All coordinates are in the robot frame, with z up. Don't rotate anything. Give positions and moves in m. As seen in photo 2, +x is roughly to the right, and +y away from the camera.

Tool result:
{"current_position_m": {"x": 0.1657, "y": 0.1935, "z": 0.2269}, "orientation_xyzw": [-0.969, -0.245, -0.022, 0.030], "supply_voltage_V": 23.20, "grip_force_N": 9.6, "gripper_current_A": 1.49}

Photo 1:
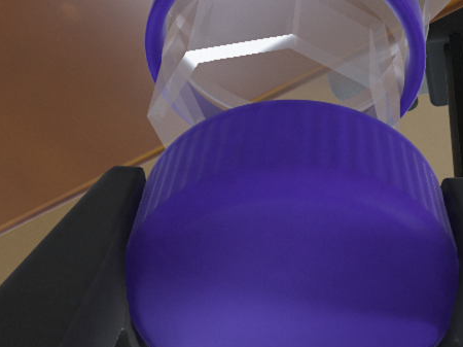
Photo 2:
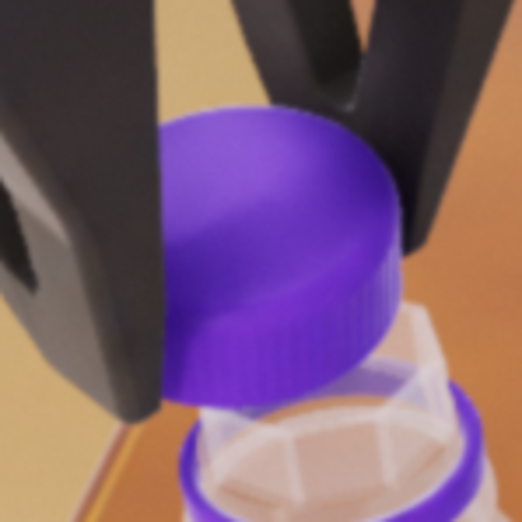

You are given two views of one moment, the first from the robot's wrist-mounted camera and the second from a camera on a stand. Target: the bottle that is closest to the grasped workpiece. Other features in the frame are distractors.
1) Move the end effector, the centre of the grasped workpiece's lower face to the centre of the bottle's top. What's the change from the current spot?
{"x": 0.0053, "y": -0.0050, "z": -0.0052}

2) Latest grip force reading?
9.6 N
